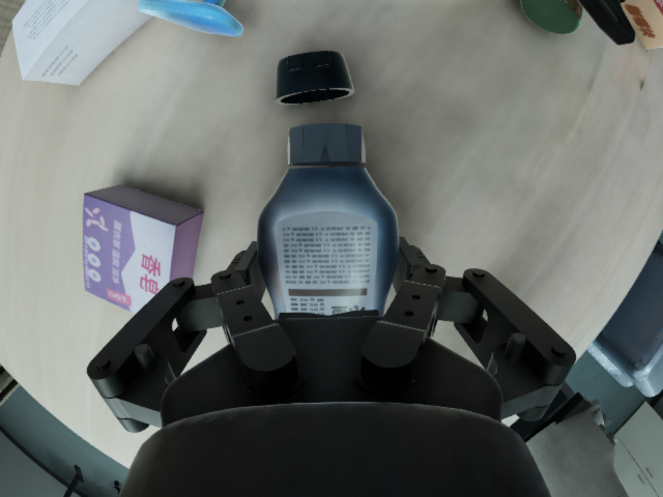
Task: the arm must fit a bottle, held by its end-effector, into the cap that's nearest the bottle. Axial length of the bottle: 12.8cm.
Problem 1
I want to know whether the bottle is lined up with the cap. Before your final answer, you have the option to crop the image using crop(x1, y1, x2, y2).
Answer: crop(130, 40, 520, 430)
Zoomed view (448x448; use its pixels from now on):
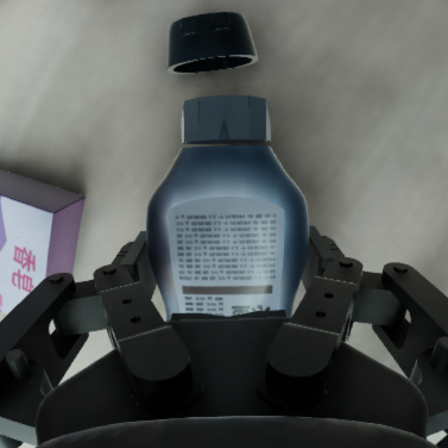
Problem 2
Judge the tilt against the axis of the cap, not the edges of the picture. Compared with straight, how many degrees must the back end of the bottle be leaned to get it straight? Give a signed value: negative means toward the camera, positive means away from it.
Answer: +7°
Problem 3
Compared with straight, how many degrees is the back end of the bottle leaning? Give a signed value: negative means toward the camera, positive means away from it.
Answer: -7°
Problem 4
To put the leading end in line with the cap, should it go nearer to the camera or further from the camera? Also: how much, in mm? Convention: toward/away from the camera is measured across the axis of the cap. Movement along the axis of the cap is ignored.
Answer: Can't tell exactly from this view: probably between 3.0 mm further and 17.0 mm further. I'd look again from closer, or from another side.
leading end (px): (225, 102)
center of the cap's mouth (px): (212, 64)
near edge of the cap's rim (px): (211, 57)
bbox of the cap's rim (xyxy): [173, 56, 252, 72]
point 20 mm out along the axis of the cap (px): (218, 108)
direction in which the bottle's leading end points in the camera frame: [-0.02, -0.97, -0.23]
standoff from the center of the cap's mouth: 18.3 mm
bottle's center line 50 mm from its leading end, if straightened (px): (239, 221)
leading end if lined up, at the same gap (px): (217, 105)
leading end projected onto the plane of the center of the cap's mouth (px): (219, 58)
